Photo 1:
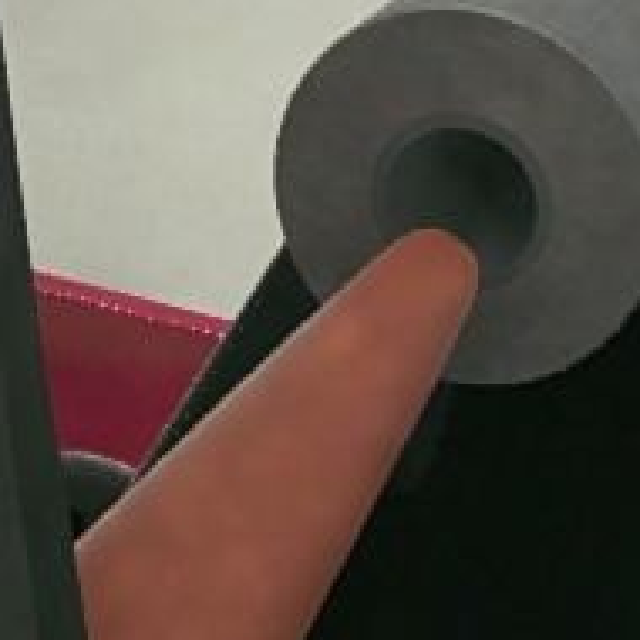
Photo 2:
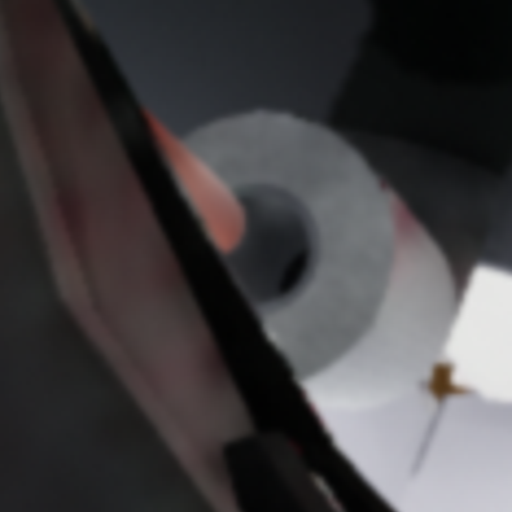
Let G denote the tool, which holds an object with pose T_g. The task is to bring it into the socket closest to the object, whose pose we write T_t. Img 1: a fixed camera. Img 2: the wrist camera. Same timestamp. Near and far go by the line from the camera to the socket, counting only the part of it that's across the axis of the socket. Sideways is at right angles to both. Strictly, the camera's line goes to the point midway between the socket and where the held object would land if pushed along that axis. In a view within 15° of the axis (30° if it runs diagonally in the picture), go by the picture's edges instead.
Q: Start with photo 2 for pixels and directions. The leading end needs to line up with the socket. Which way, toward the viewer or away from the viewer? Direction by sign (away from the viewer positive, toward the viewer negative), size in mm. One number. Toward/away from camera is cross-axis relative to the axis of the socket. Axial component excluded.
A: -2

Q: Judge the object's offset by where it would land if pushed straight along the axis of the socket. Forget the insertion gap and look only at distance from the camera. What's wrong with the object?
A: Too far from the camera.
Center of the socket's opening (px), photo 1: [460, 203]
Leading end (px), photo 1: [438, 265]
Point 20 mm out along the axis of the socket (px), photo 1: [362, 319]
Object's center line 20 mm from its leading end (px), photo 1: [332, 406]
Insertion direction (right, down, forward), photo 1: [0.21, -0.30, 0.93]
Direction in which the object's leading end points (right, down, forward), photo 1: [0.20, -0.30, 0.93]
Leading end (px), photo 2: [217, 225]
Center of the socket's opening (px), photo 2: [254, 249]
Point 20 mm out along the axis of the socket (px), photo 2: [198, 216]
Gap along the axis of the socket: 9 mm
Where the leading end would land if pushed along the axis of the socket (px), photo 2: [242, 240]
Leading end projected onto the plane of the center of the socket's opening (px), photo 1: [480, 214]

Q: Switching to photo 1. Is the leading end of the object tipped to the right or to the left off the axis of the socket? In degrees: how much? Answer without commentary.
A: 1 degree left
